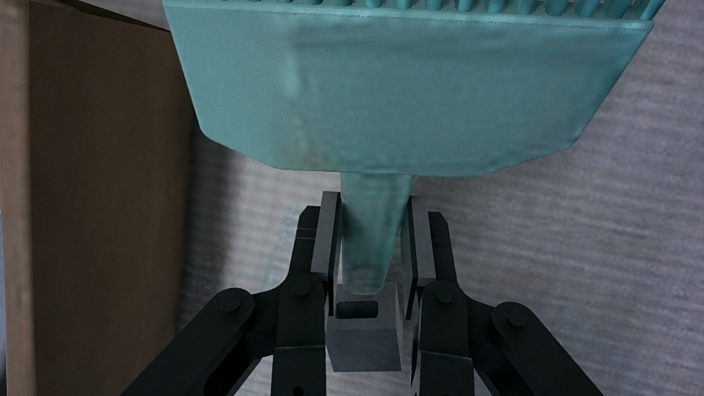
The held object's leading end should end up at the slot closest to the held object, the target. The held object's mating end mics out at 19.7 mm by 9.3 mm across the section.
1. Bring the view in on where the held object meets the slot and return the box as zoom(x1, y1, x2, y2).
zoom(220, 110, 490, 380)
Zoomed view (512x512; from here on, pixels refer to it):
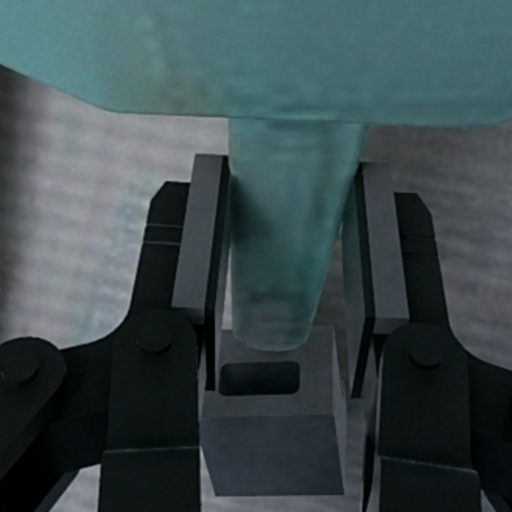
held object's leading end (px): (269, 335)
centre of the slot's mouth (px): (259, 378)
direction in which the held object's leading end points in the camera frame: [-0.04, 0.64, 0.77]
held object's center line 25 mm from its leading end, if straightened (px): (256, 260)
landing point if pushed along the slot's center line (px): (280, 390)
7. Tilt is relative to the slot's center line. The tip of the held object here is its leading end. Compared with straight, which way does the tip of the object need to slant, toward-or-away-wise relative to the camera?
Toward the camera
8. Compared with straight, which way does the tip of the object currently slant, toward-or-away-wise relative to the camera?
Away from the camera
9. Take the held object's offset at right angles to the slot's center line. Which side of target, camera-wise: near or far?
Near.
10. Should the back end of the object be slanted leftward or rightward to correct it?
It should be slanted leftward.
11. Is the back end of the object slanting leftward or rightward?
It slants rightward.
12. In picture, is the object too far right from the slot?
Yes
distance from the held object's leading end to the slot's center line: 6.7 mm
